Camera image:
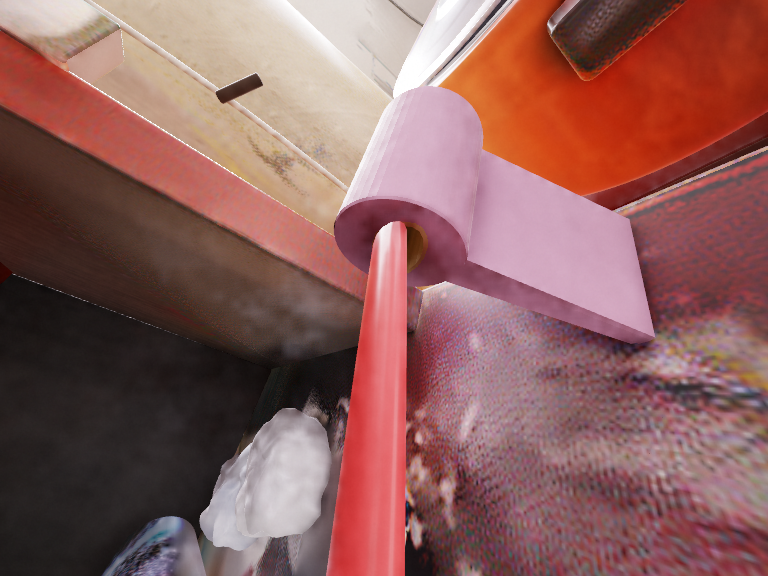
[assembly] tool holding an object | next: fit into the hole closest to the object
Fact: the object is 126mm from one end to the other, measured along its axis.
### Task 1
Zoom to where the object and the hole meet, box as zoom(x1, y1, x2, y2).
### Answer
zoom(140, 110, 550, 520)
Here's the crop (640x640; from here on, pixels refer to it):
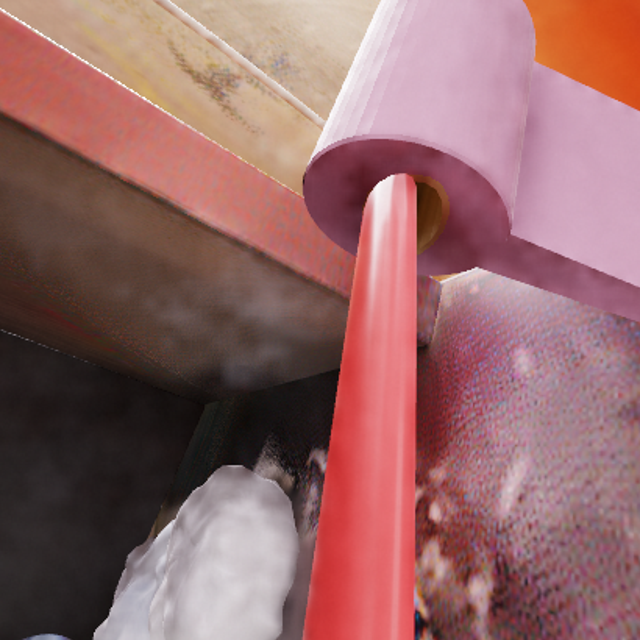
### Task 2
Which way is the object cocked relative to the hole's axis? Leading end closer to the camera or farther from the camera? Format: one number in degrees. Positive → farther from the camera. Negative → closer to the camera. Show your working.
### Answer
If it were straight, the object would be seen about 53° from end-on
It's seen about 42° from end-on
Its tail end leans 53 - 42 = 11° closer to the camera, so its leading end points farther from the camera
=> 11
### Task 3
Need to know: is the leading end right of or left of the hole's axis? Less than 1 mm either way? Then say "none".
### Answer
Left
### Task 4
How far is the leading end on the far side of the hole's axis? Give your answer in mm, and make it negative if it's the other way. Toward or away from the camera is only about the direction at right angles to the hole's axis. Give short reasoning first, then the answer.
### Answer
Leading end at (388, 207), hole at (402, 219)
Gap along the axis ≈ 4.0 mm
Pushed straight in, it lands at (394, 186)
Its miss has a component of 29.2 px closer to the camera
Scale that way ≈ 4.1 px/mm
Offset = 29.2 / 4.1 = 7.1 mm
=> -7.1
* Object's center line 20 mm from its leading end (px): (380, 325)
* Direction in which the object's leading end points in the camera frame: [0.06, -0.77, 0.63]
